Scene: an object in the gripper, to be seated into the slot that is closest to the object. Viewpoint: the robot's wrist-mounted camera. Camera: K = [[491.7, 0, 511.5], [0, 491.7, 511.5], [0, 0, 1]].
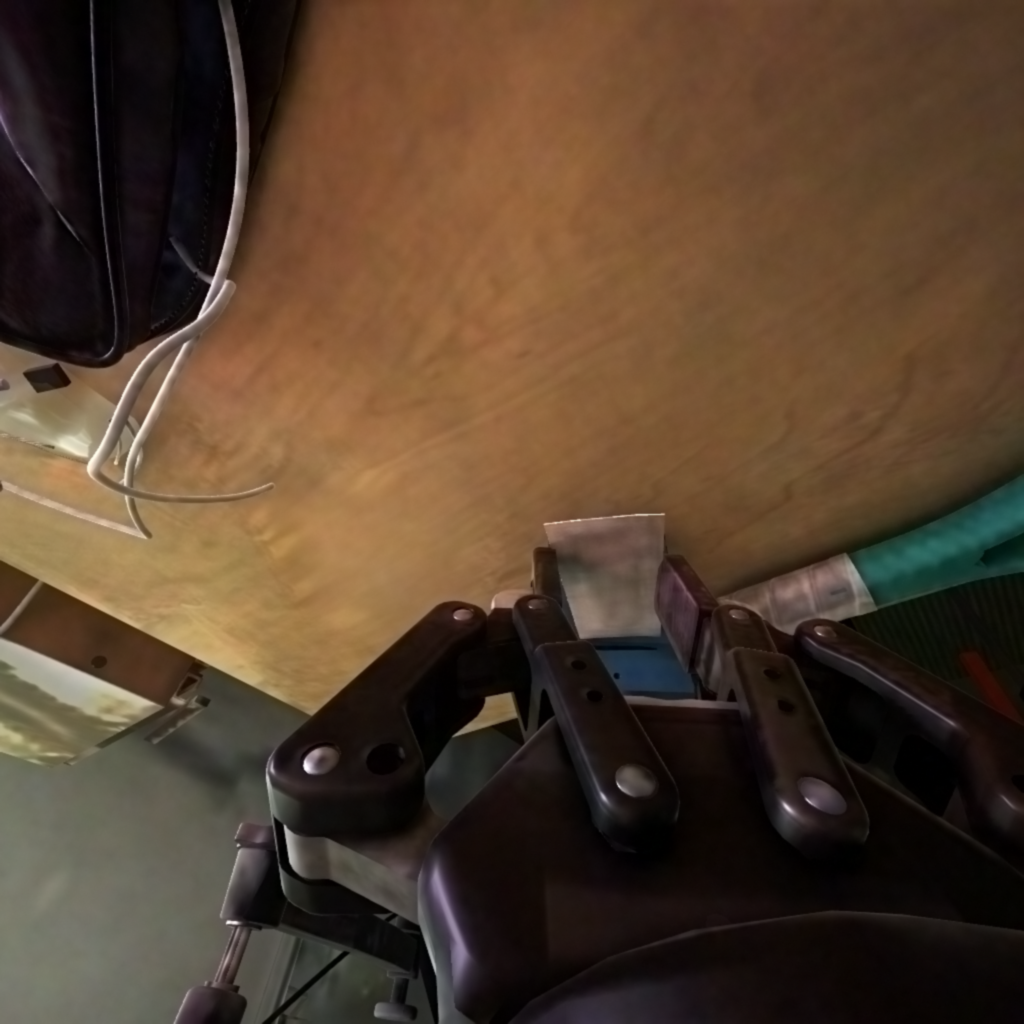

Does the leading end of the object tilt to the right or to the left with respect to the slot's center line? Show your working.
Leading end at (619, 636)
50 mm back along its center line: (612, 587)
If it were straight, that would be at (625, 561)
The difference has a component of 10.9 px to the left
At about 2.71 px/mm, that's 10.9 / 2.71 = 4.0 mm
Its tail end leans asin(4.0 / 50) = 5° that way, so its leading end points to the right
So: right
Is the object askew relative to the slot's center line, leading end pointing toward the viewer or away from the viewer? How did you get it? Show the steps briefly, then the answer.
If it were straight, the object would be seen about 35° from end-on
It's seen about 21° from end-on
Its tail end leans 35 - 21 = 14° toward the viewer, so its leading end points away from the viewer
So: away
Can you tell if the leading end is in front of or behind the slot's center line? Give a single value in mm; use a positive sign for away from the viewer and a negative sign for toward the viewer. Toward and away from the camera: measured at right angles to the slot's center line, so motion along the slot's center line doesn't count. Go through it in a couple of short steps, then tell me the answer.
Leading end at (619, 636), slot at (614, 648)
Gap along the axis ≈ 4.3 mm
Pushed straight in, it lands at (619, 642)
Its miss has a component of 6.2 px away from the viewer
Scale that way ≈ 1.88 px/mm
Offset = 6.2 / 1.88 = 3.3 mm
So: 3.3
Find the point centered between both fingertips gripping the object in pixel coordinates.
(604, 573)
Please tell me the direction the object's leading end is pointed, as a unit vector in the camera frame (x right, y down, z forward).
[0.23, 0.57, 0.79]
